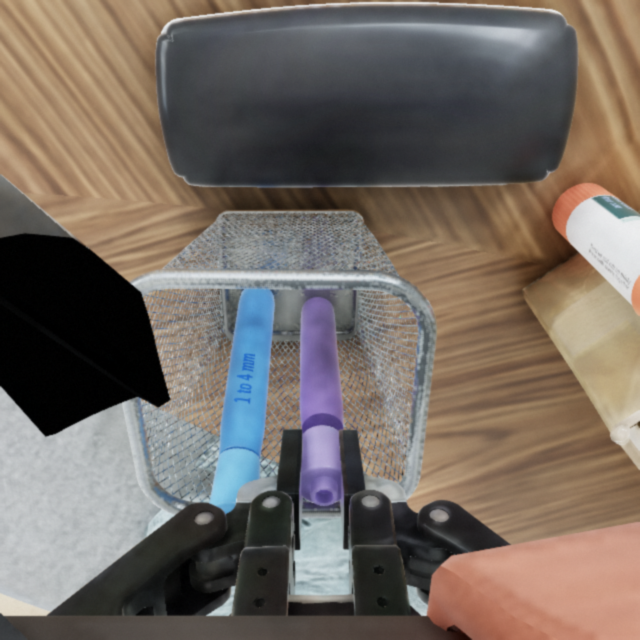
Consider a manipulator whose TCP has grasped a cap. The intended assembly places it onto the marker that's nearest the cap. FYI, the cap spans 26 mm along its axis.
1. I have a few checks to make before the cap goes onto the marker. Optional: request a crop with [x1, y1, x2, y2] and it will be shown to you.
[250, 390, 390, 530]
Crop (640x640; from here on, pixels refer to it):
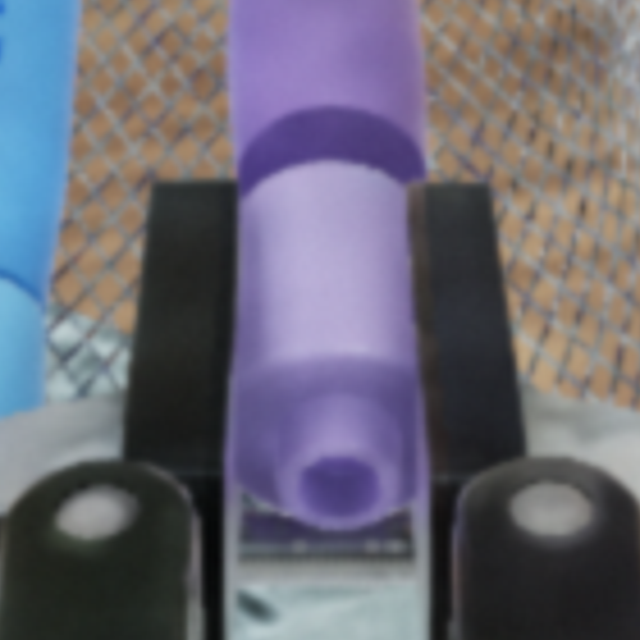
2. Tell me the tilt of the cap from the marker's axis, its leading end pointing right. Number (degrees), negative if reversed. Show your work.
Leading end at (329, 233)
20 mm back along its center line: (334, 425)
If it were straight, that would be at (330, 423)
The difference has a component of 3.5 px right
At about 13.88 px/mm, that's 3.5 / 13.88 = 0.3 mm
Its rear end leans asin(0.3 / 20) = 1° that way, so its leading end points left
=> -1
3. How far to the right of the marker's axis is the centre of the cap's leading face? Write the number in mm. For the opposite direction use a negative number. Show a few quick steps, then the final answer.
Leading end at (329, 233), marker at (332, 180)
Gap along the axis ≈ 7.0 mm
Pushed straight on, it lands at (328, 174)
Its miss has a component of 3.4 px left
Scale that way ≈ 12.34 px/mm
Offset = 3.4 / 12.34 = 0.3 mm
=> -0.3
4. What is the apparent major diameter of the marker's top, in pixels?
194
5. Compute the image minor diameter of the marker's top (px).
148
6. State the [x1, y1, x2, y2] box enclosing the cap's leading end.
[228, 156, 429, 307]
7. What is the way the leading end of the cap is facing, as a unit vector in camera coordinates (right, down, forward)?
[-0.02, -0.51, 0.86]
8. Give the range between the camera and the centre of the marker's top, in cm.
21.6 cm
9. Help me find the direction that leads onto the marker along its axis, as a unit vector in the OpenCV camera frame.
[0.00, -0.50, 0.87]
